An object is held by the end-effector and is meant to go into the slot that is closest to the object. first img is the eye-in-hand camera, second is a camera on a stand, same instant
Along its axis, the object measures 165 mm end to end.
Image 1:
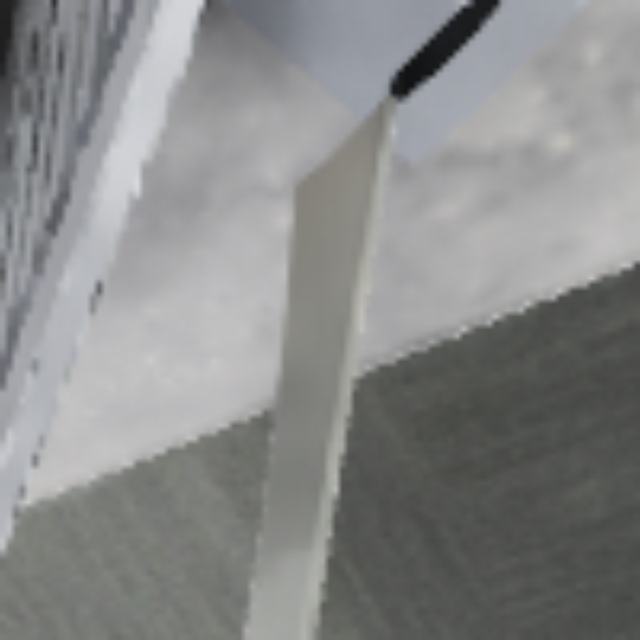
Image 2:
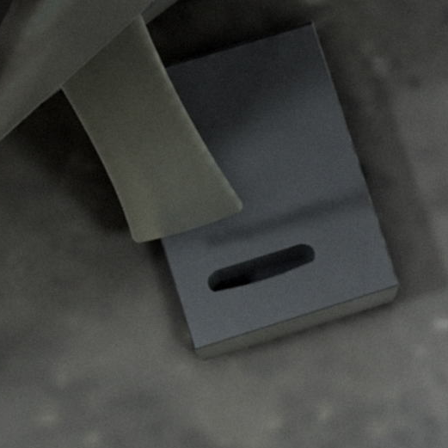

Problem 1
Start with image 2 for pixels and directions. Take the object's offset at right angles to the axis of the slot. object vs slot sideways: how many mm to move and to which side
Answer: 8.8 mm, right
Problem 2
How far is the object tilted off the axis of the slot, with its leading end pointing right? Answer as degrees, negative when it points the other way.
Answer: 0
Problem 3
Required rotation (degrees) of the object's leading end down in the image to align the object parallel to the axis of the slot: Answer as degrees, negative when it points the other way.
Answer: 1
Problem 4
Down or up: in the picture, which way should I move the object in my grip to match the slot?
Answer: down
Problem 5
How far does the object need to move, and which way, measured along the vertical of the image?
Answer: 3.6 mm toward the bottom
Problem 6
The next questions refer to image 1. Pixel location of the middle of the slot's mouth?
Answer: (444, 46)
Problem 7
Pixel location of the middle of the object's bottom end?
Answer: (346, 145)
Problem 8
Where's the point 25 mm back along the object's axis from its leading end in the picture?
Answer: (334, 297)
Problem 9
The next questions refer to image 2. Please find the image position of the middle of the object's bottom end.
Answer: (188, 222)
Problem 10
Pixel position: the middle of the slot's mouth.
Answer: (261, 268)
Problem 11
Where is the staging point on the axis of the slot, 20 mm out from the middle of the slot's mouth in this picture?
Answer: (256, 245)
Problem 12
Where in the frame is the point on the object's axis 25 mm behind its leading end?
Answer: (169, 190)
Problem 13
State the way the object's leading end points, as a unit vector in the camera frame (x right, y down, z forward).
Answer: [-0.05, 0.16, 0.99]
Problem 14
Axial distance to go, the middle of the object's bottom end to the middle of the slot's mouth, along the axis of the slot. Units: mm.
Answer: 15.9 mm
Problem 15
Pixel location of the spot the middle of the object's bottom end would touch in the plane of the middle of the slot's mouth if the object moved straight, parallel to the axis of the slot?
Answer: (197, 242)
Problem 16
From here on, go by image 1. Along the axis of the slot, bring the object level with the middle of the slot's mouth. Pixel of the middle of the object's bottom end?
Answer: (354, 60)
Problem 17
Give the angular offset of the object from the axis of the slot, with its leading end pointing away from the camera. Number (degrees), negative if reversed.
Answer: -1
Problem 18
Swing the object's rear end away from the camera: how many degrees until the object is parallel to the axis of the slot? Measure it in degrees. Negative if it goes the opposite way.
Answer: -1
